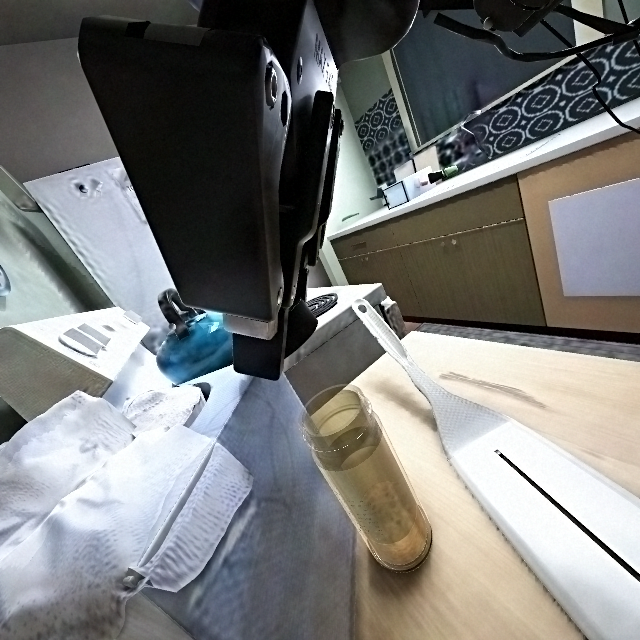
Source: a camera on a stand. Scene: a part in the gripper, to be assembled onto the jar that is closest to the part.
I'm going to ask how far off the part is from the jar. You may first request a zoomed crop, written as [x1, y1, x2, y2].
[200, 250, 420, 470]
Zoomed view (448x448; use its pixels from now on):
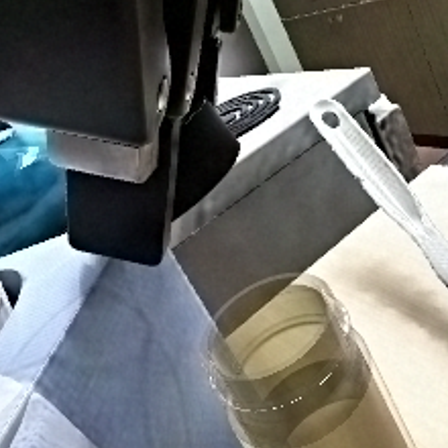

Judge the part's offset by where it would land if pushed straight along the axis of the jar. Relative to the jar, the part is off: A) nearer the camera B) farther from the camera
B

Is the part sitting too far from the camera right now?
Yes

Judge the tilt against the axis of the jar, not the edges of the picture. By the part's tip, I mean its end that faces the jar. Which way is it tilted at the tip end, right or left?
right

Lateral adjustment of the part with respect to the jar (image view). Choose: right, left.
Right
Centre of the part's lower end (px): (174, 189)
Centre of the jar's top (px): (265, 321)
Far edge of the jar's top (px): (245, 287)
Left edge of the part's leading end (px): (108, 239)
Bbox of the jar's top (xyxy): [199, 272, 334, 381]
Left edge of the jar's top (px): (200, 361)
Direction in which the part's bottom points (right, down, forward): [0.55, 0.78, 0.28]
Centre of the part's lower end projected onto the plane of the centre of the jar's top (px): (233, 294)
